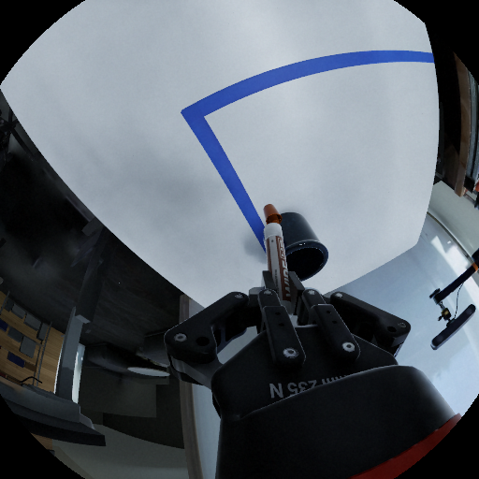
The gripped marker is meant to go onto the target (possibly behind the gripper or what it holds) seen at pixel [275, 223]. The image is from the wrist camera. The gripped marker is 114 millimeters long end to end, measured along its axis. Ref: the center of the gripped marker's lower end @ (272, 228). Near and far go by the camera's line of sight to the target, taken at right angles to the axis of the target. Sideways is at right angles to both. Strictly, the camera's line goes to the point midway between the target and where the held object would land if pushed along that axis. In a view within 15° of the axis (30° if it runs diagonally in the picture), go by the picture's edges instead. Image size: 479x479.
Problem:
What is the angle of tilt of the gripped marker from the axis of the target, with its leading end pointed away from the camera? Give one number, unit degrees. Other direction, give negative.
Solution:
-4
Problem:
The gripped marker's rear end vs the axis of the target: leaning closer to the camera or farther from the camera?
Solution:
farther
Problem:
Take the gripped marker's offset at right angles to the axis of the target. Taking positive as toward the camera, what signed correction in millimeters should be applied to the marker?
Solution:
-7 mm
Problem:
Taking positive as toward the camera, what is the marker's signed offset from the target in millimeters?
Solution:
+7 mm
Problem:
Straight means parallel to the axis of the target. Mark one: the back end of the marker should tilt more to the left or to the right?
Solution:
right
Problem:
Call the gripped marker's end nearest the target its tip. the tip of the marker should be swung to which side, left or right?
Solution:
left
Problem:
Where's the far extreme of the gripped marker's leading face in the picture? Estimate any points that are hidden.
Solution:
(275, 234)
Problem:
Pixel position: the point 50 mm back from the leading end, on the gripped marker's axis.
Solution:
(277, 271)
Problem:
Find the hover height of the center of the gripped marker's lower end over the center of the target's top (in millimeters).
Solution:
13 mm
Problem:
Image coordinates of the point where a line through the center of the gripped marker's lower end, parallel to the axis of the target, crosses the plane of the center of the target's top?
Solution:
(269, 220)
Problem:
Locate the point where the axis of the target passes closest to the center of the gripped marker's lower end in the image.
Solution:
(278, 231)
